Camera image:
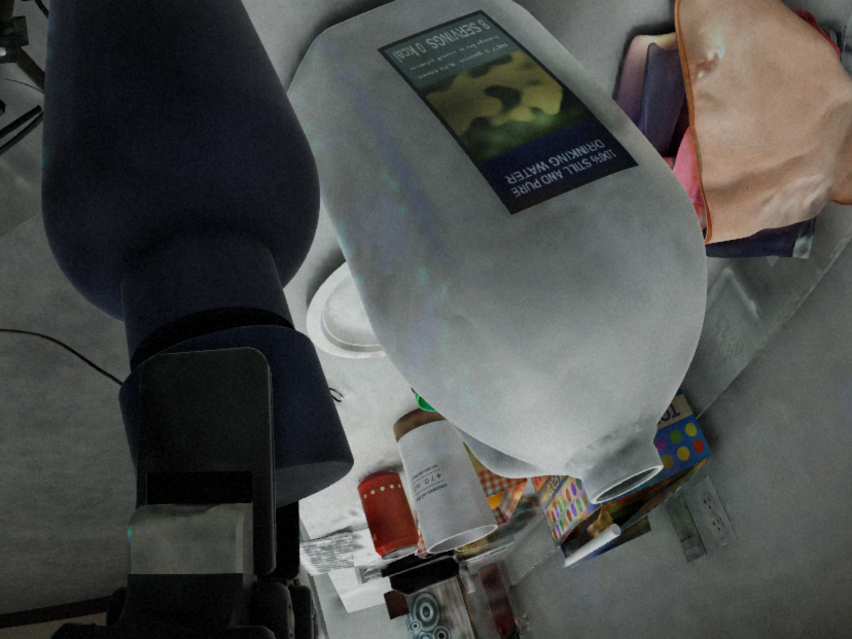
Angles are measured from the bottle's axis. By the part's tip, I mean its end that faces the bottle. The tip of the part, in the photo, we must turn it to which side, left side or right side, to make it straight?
right
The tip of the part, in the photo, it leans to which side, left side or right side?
left
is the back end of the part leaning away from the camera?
yes
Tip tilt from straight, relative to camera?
8° toward the camera.
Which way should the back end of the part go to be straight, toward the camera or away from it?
Toward the camera, by 8°.
